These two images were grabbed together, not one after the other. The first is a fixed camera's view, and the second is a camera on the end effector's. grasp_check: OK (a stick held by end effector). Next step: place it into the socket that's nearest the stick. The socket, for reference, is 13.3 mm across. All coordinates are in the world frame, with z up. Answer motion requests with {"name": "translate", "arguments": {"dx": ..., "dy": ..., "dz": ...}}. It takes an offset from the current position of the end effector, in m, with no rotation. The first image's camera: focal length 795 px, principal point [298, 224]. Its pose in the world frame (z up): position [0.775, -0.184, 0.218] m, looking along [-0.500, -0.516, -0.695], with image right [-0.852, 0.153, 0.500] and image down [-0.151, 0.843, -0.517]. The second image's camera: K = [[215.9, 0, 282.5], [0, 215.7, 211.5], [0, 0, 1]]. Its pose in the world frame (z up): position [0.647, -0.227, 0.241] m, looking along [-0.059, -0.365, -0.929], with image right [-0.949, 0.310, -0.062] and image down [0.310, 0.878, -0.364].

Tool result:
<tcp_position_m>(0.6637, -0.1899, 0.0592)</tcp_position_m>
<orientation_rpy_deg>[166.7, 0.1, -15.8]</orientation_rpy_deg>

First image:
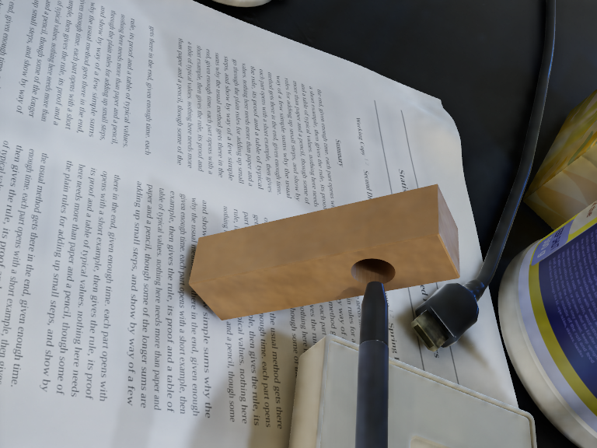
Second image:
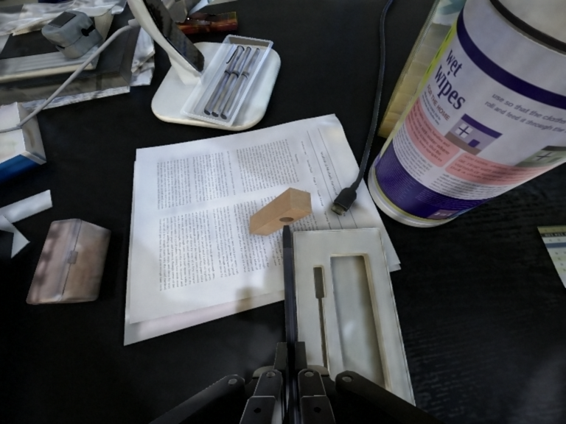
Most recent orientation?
[166.7, 0.1, -15.8]

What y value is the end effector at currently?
-0.1899 m
